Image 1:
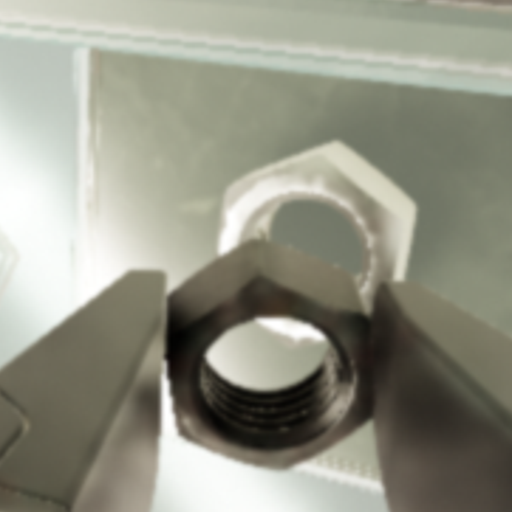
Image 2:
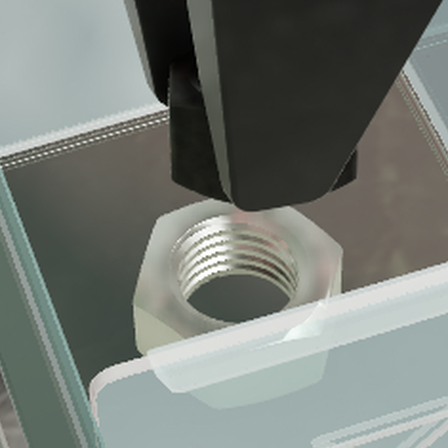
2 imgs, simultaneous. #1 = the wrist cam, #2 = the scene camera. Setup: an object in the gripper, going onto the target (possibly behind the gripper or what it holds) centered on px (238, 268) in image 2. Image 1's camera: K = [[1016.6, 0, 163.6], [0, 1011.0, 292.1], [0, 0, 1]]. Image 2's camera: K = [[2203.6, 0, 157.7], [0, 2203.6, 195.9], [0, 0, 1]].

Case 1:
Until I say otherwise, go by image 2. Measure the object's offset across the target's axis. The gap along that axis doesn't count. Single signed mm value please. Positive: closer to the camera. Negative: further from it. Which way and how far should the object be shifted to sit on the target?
1.7

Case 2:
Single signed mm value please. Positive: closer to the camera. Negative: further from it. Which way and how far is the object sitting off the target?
-1.7

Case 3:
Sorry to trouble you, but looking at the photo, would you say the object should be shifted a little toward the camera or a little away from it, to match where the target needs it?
toward

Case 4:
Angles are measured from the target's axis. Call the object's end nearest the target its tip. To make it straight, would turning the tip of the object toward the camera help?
No

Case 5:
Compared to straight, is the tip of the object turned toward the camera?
Yes

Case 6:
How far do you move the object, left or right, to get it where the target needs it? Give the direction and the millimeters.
3.1 mm left

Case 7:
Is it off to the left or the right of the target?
right

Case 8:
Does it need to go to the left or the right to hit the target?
left
